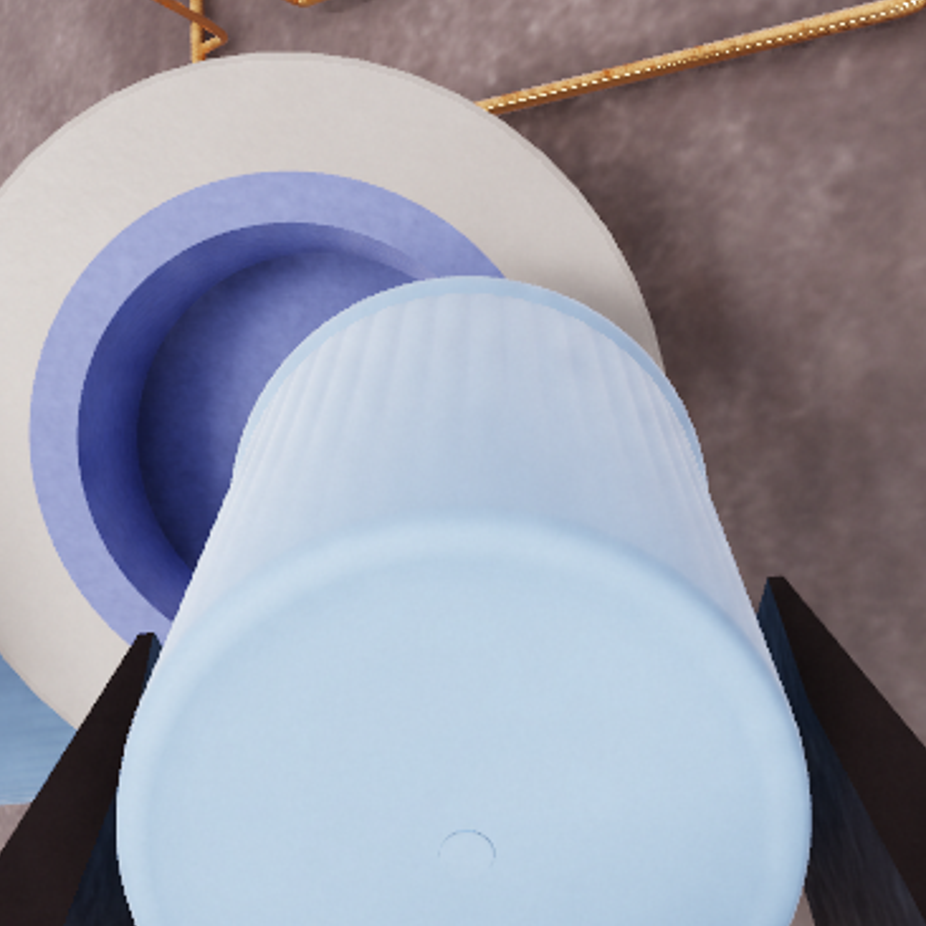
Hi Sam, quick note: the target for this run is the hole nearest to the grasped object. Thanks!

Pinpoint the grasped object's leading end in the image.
(471, 522)
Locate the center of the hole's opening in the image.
(298, 451)
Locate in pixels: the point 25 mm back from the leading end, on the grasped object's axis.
(470, 564)
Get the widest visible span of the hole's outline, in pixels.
449
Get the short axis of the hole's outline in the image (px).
433
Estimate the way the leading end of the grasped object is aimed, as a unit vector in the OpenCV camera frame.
[-0.03, -0.32, 0.95]
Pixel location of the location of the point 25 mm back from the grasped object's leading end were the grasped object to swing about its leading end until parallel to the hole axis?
(469, 538)
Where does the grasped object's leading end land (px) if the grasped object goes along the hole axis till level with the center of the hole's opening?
(472, 511)
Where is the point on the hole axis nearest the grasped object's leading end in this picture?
(276, 455)
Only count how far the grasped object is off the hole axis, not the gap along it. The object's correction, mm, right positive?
-32 mm
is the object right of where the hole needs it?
yes
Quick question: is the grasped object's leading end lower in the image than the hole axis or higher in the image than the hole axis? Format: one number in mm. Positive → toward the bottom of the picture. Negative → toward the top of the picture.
11
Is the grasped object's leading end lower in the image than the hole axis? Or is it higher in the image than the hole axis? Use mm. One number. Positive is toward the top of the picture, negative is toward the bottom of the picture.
-11
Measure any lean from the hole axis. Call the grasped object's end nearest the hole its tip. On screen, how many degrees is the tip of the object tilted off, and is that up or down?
9°, up
